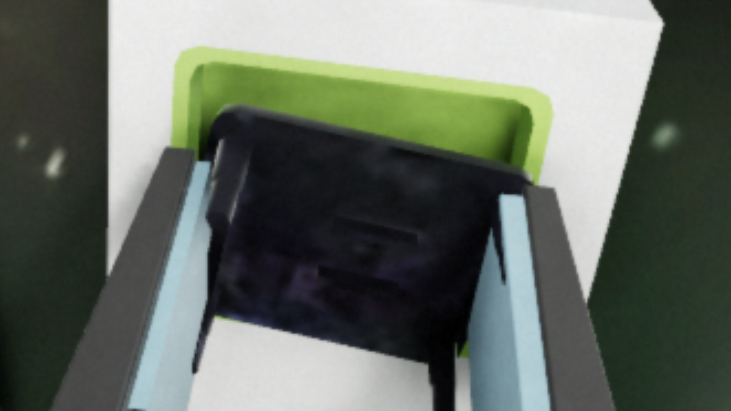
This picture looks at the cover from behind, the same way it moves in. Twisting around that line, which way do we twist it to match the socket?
Counterclockwise.
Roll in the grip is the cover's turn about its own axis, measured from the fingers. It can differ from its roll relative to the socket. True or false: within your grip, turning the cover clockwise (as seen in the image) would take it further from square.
True
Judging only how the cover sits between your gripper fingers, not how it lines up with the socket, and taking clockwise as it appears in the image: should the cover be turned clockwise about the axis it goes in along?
No
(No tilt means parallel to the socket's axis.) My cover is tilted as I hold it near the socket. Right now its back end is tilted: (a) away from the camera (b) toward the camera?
a
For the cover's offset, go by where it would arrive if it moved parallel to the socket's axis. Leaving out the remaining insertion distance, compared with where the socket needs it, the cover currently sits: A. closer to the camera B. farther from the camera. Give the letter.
B
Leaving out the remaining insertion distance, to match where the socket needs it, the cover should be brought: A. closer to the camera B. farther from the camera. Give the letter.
A
